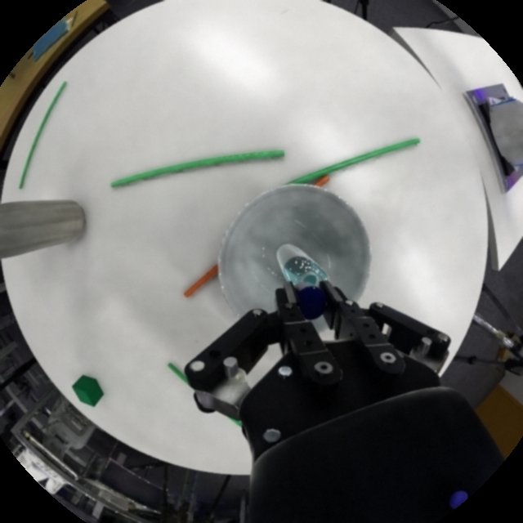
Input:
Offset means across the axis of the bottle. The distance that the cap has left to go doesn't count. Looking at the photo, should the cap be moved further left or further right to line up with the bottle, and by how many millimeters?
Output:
Further right, 8.3 mm
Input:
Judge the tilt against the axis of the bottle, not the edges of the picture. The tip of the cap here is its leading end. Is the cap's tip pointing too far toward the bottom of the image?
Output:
Yes
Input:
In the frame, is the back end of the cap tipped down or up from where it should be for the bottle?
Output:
up
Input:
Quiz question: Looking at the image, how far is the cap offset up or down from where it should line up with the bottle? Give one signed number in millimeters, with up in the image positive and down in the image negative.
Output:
-7.6 mm
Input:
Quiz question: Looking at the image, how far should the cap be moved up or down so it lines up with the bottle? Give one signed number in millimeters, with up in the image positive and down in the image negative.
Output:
+7.6 mm
